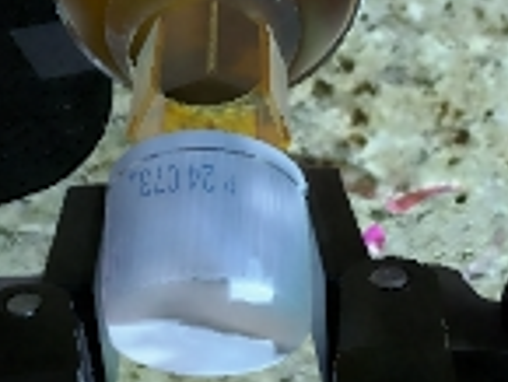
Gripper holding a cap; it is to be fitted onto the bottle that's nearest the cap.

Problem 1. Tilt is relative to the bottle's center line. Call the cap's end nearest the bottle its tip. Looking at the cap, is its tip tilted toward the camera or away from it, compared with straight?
toward
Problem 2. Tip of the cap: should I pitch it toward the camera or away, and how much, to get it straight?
Away, 15°
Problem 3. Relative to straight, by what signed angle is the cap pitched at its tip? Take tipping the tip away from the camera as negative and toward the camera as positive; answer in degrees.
+15°
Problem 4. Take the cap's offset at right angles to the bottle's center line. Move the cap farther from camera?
No
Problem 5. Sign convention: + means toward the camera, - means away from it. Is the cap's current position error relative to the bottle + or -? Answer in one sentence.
The error is -.
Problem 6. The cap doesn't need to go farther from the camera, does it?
No, it doesn't.
